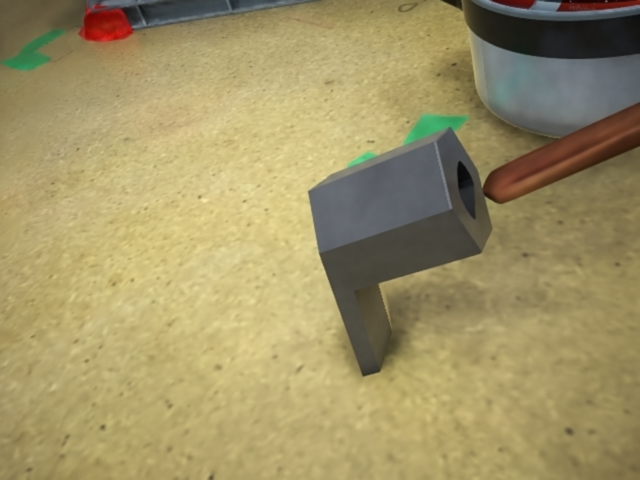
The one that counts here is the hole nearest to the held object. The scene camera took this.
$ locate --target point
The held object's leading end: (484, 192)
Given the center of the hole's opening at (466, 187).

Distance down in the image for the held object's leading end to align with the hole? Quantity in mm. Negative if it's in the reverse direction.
-2.9
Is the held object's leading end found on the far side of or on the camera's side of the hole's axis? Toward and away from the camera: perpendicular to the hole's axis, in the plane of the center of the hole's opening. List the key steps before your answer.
Leading end at (484, 192), hole at (466, 187)
Gap along the axis ≈ 2.6 mm
Pushed straight in, it lands at (475, 195)
Its miss has a component of 6.2 px away from the camera
Scale that way ≈ 0.97 px/mm
Offset = 6.2 / 0.97 = 6.4 mm
=> far side
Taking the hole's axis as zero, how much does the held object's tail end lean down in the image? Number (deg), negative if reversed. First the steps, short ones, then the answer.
Leading end at (484, 192)
30 mm back along its center line: (589, 145)
If it were straight, that would be at (593, 155)
The difference has a component of 11.0 px up in the image
At about 3.85 px/mm, that's 11.0 / 3.85 = 2.9 mm
Its tail end leans asin(2.9 / 30) = 6° that way, so its leading end points down in the image
=> -6
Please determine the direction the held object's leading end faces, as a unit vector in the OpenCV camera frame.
[-0.78, 0.37, 0.50]
